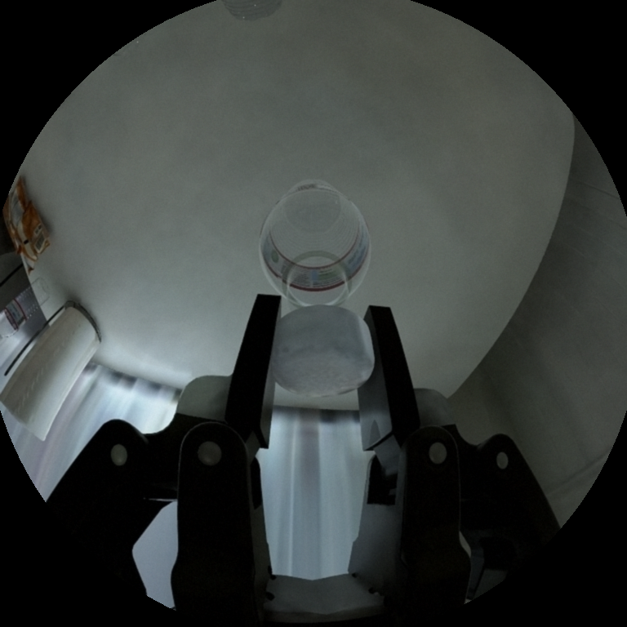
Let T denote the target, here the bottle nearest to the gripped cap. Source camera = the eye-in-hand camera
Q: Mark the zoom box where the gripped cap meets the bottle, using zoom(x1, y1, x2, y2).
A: zoom(180, 250, 360, 430)
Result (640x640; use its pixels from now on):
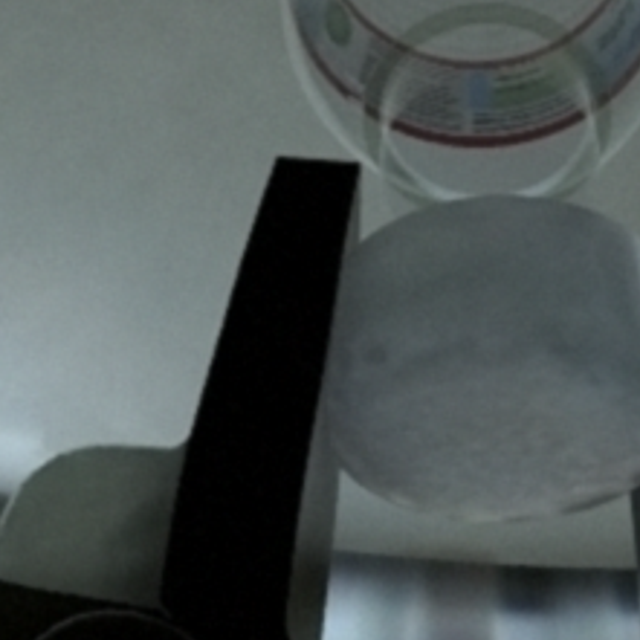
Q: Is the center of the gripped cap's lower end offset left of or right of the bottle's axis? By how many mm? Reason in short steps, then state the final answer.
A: Leading end at (501, 324), bottle at (490, 172)
Gap along the axis ≈ 20.2 mm
Pushed straight on, it lands at (493, 185)
Its miss has a component of 3.2 px right
Scale that way ≈ 9.96 px/mm
Offset = 3.2 / 9.96 = 0.3 mm
Answer: right, 0.3 mm
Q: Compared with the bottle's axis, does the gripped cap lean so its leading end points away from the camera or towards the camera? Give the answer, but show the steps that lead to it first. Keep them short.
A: If it were straight, the gripped cap would be seen about 44° from end-on
It's seen about 49° from end-on
Its back end leans 49 - 44 = 5° away from the camera, so its leading end points towards the camera
Answer: towards
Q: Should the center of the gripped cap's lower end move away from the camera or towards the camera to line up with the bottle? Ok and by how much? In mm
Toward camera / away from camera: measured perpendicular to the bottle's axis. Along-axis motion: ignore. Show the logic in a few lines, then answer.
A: Leading end at (501, 324), bottle at (490, 172)
Gap along the axis ≈ 20.2 mm
Pushed straight on, it lands at (493, 185)
Its miss has a component of 13.5 px away from the camera
Scale that way ≈ 8.32 px/mm
Offset = 13.5 / 8.32 = 1.6 mm
Answer: towards, 1.6 mm
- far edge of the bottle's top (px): (494, 260)
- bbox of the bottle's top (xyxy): [378, 71, 600, 260]
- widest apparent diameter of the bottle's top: 223 px
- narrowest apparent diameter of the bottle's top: 188 px
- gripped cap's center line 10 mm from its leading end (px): (503, 427)
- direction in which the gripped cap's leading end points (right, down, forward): [0.00, -0.67, 0.74]
